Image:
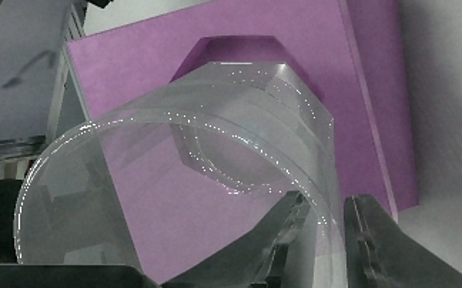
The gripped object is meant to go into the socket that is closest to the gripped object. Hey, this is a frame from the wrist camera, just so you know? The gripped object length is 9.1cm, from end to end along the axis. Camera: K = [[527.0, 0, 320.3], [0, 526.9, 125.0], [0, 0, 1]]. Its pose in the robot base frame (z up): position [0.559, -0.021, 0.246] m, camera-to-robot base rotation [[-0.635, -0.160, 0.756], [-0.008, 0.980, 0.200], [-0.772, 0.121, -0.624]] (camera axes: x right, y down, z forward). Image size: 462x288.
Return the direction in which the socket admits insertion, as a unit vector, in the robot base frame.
[0.69, 0.00, -0.73]
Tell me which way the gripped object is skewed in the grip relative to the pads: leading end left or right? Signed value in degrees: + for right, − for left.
4
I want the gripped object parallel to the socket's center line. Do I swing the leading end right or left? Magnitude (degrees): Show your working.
Leading end at x=253, y=133
50 mm back along its center line: x=220, y=192
If it were straight, that would be at x=214, y=166
The difference has a component of 4.0 px right
At about 3.06 px/mm, that's 4.0 / 3.06 = 1.3 mm
Its back end leans asin(1.3 / 50) = 1° that way, so its leading end points left
So: Right, 1 deg
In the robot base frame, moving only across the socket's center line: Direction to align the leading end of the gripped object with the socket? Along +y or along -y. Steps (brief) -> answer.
Move right ≈ -7.1 mm, along [-0.73, -0.01, -0.69]
Move toward the bottom of the picture ≈ -6.6 mm, along [-0.01, 1.00, -0.01]
y: -7.1 × -0.01 + -6.6 × 1.0 = -6.5 mm
So: -y
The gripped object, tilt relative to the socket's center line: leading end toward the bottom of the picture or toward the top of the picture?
Up
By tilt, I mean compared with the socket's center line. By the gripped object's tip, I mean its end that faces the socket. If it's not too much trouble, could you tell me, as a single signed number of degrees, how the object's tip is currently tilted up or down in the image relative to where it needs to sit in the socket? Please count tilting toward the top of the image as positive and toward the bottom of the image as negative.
+10°
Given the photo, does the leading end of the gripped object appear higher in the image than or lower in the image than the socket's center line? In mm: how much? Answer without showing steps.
Lower, 6.6 mm
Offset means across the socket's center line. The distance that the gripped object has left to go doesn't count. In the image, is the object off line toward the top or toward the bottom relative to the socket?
Toward the bottom
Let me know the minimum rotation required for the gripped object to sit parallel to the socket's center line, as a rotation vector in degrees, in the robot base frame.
[7, 2, 7]
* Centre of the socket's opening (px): x=241, y=113
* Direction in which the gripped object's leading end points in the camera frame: [0.10, -0.36, 0.93]
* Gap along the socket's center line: 7.8 mm
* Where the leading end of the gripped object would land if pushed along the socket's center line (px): x=258, y=129
